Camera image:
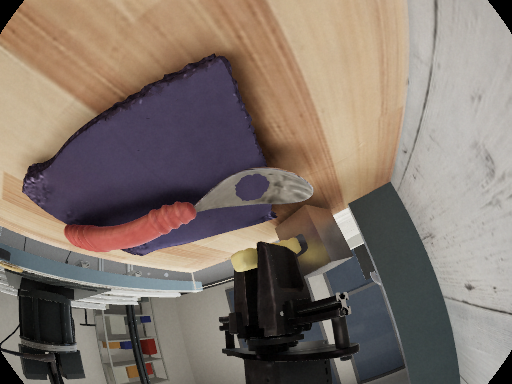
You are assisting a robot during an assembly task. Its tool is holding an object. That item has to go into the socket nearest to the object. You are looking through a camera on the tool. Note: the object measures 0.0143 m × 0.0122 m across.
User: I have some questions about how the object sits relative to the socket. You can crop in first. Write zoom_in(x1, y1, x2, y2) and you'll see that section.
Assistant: zoom_in(220, 200, 320, 300)
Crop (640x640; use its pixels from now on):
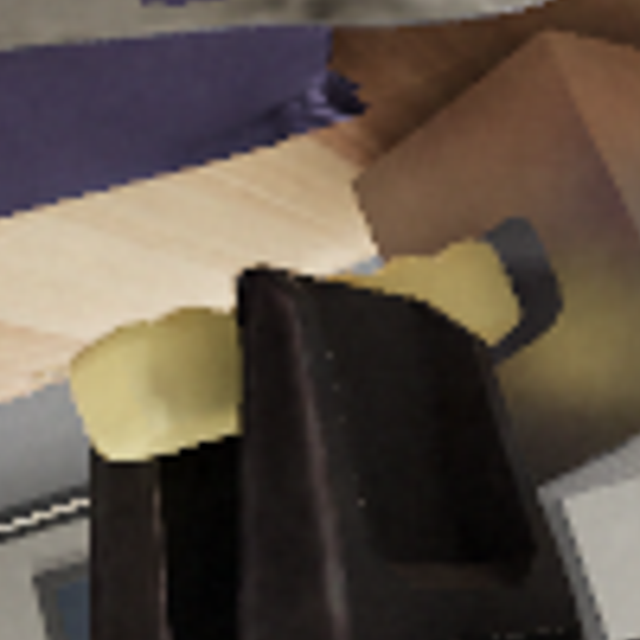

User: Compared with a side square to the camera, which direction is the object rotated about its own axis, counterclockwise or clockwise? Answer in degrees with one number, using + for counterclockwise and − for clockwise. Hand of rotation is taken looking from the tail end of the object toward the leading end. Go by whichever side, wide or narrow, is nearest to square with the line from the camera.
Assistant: 13

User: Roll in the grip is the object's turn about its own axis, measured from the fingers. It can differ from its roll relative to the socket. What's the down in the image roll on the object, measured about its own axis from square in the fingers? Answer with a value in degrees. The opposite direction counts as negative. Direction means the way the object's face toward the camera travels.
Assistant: -4

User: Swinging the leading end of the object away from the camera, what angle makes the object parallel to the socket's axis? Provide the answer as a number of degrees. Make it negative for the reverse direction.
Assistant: -1

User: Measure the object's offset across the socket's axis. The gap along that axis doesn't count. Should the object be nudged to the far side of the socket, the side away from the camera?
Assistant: No

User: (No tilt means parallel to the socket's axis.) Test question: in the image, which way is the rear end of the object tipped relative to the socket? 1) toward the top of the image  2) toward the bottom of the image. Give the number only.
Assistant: 2

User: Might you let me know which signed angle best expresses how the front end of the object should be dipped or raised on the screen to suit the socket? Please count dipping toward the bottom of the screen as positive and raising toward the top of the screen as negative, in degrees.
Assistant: +8°
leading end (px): (473, 301)
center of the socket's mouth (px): (497, 295)
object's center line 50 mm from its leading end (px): (144, 385)
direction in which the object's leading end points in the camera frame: [0.72, 0.04, 0.69]
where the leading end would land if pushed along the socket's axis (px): (482, 300)
